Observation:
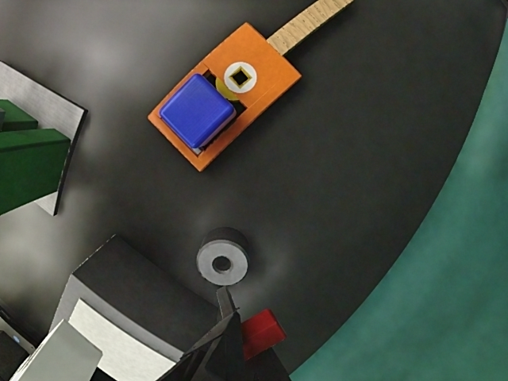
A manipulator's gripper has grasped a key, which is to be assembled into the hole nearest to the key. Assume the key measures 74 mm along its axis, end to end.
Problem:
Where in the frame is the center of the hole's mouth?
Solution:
(222, 265)

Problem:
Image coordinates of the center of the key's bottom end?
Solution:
(223, 291)

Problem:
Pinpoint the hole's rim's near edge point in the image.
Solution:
(224, 256)

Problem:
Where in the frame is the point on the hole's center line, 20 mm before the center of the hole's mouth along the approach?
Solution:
(220, 278)

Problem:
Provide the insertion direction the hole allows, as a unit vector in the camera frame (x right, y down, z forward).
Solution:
[-0.02, -0.23, 0.97]

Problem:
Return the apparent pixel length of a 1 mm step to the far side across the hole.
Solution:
1.0

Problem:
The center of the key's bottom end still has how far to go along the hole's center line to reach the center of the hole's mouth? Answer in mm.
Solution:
26.1 mm

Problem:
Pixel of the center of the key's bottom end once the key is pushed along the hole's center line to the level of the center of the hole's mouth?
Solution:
(225, 273)

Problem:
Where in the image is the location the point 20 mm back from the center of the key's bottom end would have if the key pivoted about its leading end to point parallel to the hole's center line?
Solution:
(220, 308)

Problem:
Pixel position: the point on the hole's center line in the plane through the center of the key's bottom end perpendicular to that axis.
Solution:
(219, 283)

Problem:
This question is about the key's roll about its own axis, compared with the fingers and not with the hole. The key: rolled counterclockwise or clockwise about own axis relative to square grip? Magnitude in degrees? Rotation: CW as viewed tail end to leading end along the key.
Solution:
Unclear from this view: probably between 31° clockwise and 2° clockwise. I'd look again from closer, or from another side.

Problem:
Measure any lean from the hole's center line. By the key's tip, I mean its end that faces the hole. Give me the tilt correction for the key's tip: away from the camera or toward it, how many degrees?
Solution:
Toward the camera, 13°

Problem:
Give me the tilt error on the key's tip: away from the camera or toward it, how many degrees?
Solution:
Away from the camera, 13°

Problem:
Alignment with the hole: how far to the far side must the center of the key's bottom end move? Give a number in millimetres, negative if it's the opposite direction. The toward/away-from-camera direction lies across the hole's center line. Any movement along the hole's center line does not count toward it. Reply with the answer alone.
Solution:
-7.2

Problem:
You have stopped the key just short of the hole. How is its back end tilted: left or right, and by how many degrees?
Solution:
Right, 10°

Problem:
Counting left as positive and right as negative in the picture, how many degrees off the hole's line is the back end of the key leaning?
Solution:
-10°
